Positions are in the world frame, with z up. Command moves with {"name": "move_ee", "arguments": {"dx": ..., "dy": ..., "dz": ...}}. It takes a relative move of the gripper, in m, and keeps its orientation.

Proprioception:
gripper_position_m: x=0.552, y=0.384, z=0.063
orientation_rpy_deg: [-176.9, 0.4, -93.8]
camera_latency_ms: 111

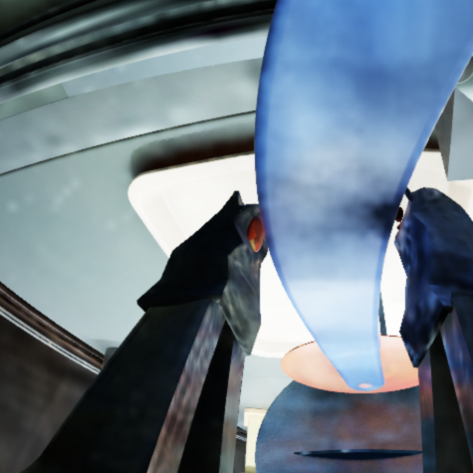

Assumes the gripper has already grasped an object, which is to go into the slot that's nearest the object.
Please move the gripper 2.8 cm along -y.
{"name": "move_ee", "arguments": {"dx": 0.000, "dy": -0.028, "dz": 0.000}}
